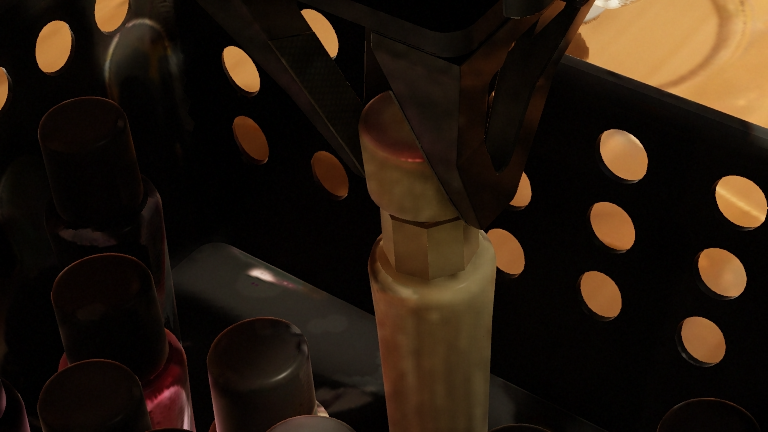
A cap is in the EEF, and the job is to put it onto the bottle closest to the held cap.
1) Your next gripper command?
It's lined up and straight, so push it straight on.
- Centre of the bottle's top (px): (428, 196)
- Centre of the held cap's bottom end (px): (428, 184)
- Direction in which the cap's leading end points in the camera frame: [0.09, 0.72, 0.69]

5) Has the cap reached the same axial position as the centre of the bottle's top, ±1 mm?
No
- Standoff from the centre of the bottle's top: 3.8 mm
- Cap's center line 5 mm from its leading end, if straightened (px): (427, 167)
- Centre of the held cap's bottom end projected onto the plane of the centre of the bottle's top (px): (429, 196)
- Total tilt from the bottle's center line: 3 degrees
